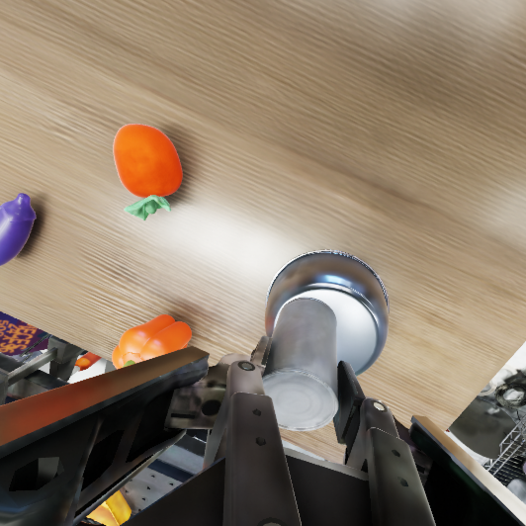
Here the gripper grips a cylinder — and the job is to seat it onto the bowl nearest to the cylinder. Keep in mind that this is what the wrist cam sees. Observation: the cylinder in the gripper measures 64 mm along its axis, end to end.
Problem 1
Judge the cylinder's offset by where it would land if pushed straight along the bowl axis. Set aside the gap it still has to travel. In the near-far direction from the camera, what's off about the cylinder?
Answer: It's too near the camera.

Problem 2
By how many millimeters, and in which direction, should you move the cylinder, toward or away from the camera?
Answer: 15.3 mm away from the camera

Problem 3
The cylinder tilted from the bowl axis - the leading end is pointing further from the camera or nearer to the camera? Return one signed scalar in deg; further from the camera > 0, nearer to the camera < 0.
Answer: -7.9

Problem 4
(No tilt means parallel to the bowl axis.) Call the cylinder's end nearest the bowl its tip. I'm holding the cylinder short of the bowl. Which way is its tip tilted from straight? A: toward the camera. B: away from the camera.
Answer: A

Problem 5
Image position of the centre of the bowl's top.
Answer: [324, 337]

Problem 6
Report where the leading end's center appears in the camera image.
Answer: [307, 321]

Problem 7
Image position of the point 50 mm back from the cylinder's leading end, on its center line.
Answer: [298, 379]

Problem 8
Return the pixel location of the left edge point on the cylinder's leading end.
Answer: [278, 318]

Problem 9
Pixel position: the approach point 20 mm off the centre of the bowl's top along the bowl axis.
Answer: [323, 354]

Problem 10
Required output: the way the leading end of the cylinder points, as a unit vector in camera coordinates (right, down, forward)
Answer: [0.10, -0.40, 0.91]

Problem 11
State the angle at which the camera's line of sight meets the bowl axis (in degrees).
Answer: 33.1 deg

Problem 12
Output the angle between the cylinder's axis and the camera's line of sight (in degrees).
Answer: 37.9 deg

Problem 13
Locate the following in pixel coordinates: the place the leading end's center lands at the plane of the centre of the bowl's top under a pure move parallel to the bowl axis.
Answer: [308, 317]

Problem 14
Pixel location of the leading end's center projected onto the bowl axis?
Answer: [324, 342]
